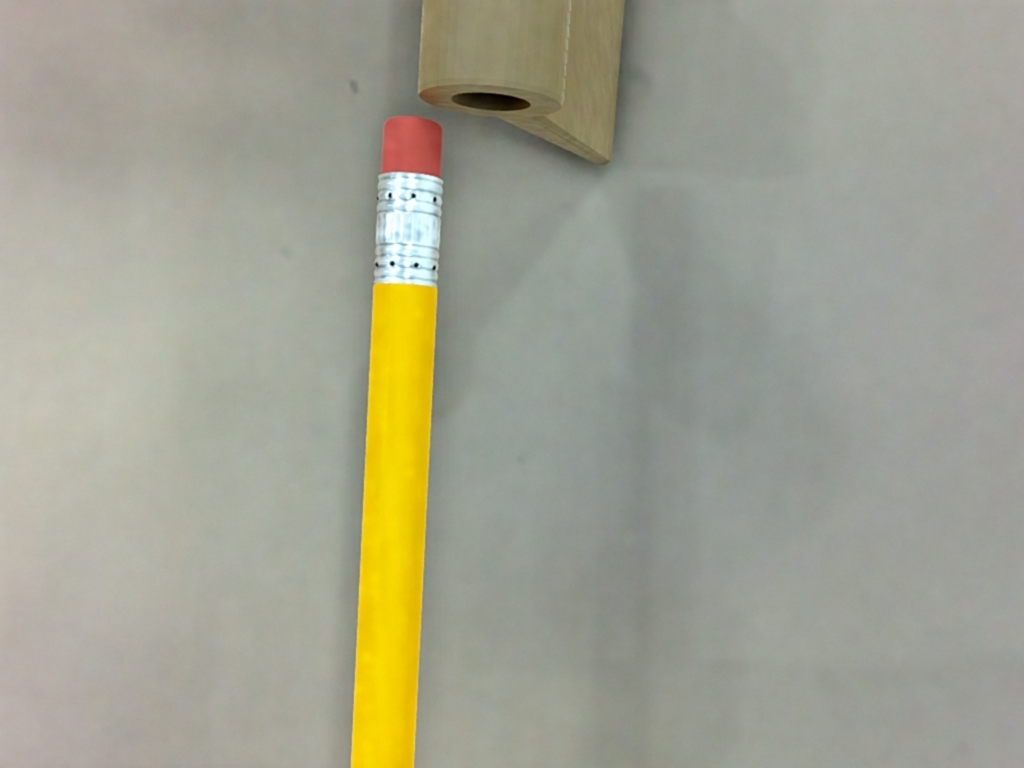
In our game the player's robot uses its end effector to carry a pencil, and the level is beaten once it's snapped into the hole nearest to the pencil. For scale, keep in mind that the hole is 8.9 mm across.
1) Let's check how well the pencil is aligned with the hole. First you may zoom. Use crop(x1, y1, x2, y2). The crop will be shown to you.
crop(180, 0, 600, 420)
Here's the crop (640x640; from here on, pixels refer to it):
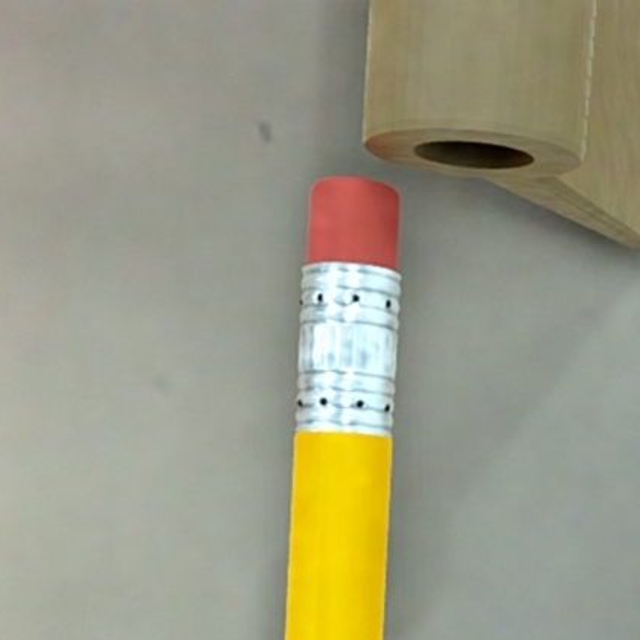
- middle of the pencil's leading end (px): (355, 187)
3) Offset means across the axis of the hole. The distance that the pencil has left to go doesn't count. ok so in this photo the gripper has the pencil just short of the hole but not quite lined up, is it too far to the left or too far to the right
too far to the left
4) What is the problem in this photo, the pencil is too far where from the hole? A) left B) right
A
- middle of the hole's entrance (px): (473, 155)
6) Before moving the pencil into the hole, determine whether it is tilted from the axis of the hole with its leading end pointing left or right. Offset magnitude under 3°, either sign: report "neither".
neither
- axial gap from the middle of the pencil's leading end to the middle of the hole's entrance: 2.5 mm
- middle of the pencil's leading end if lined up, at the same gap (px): (470, 190)
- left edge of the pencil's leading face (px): (310, 184)
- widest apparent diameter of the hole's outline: 123 px
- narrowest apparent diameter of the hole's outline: 26 px
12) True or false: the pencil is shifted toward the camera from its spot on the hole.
False
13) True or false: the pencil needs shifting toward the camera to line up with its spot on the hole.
True
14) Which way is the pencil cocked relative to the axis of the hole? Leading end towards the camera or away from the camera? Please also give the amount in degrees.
5° away
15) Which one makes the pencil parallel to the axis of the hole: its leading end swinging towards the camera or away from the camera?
towards
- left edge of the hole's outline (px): (411, 149)
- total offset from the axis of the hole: 8.9 mm
